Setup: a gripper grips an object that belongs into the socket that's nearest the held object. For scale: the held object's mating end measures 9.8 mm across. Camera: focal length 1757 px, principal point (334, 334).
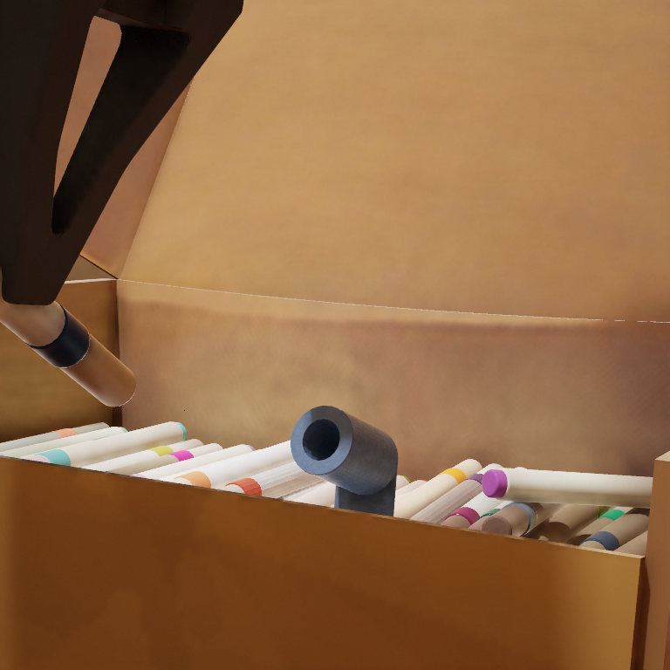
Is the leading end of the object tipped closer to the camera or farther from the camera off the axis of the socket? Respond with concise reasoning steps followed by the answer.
If it were straight, the object would be seen about 38° from end-on
It's seen about 33° from end-on
Its back end leans 38 - 33 = 5° closer to the camera, so its leading end points farther from the camera
So: Farther

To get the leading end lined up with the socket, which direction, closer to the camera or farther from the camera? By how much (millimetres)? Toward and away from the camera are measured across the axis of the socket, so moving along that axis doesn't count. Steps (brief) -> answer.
Leading end at (118, 388), socket at (321, 439)
Gap along the axis ≈ 87.1 mm
Pushed straight in, it lands at (301, 467)
Its miss has a component of 6.6 px farther from the camera
Scale that way ≈ 3.15 px/mm
Offset = 6.6 / 3.15 = 2.1 mm
So: Closer, 2.1 mm

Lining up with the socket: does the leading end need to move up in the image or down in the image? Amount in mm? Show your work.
Leading end at (118, 388), socket at (321, 439)
Gap along the axis ≈ 87.1 mm
Pushed straight in, it lands at (301, 467)
Its miss has a component of 33.1 px down in the image
Scale that way ≈ 3.7 px/mm
Offset = 33.1 / 3.7 = 8.9 mm
So: Up, 8.9 mm
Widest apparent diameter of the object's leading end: 43 px
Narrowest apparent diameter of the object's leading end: 35 px
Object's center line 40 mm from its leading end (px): (38, 320)
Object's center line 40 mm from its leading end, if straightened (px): (10, 341)
